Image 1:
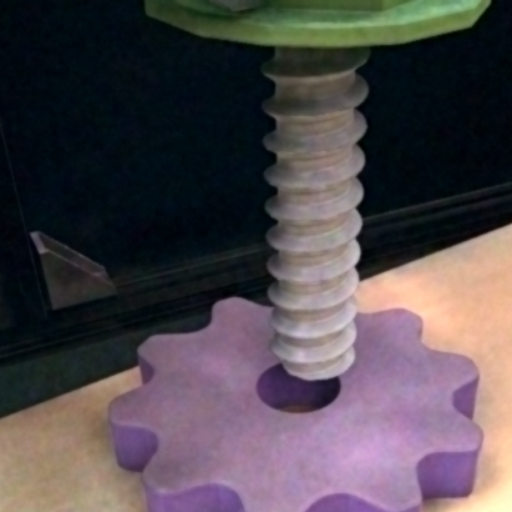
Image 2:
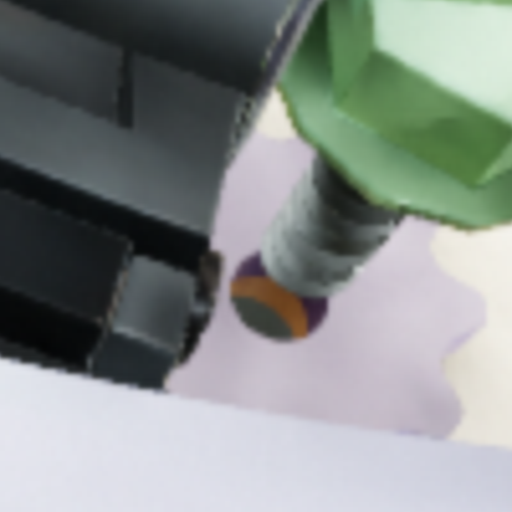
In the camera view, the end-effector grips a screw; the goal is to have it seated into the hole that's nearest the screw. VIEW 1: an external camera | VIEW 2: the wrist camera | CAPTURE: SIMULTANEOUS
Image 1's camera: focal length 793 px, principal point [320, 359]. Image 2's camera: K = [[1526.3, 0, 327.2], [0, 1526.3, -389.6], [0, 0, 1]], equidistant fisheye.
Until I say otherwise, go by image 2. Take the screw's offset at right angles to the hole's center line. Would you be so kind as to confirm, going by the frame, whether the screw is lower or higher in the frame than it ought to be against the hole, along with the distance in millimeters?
Higher, 2.7 mm
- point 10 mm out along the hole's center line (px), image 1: [297, 326]
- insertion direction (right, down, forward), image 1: [0.00, 0.80, 0.60]
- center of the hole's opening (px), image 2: [279, 294]
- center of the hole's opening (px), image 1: [298, 384]
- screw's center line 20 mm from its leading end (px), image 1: [317, 225]
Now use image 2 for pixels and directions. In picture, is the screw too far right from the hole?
Yes
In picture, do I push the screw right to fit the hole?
No
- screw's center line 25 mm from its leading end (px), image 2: [371, 161]
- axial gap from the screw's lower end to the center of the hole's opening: 5.8 mm
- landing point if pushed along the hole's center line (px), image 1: [315, 390]
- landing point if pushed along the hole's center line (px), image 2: [287, 275]
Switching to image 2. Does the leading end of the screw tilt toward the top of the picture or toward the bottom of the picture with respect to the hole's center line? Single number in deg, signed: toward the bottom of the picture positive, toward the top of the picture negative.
1
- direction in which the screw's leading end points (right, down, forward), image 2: [-0.30, 0.72, 0.62]
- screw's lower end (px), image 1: [315, 357]
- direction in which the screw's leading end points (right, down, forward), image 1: [-0.01, 0.80, 0.60]
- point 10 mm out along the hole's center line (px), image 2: [304, 263]
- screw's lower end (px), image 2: [301, 257]
